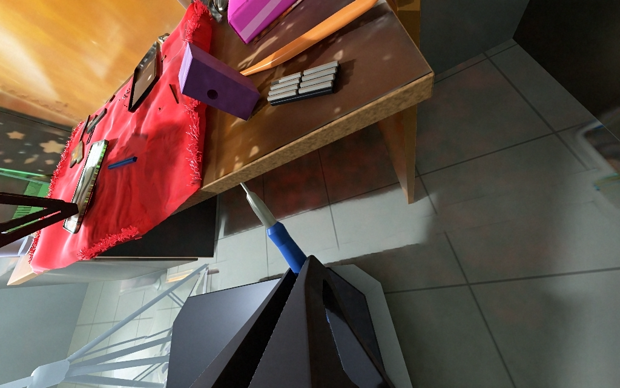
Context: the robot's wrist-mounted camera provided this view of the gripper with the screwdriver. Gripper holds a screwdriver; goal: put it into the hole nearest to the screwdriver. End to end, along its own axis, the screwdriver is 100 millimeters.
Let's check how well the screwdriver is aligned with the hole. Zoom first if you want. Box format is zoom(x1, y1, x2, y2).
zoom(140, 60, 330, 250)
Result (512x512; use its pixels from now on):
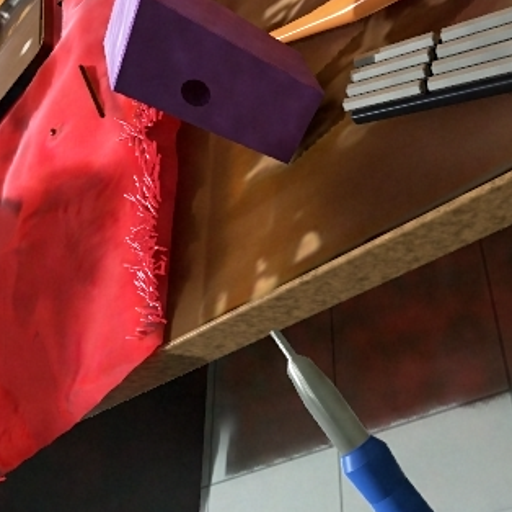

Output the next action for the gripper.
Swing the screwdriver's back end 17° left and 34° closer to the camera, pivoting on its leading end. Then push it straight in.
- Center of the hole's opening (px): (196, 93)
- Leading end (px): (273, 330)
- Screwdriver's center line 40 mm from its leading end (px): (394, 497)
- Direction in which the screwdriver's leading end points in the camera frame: [-0.55, -0.82, -0.13]
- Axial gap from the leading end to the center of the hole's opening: 94 mm
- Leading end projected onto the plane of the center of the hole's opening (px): (194, 92)
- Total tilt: 38°
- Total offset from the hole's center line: 1 mm
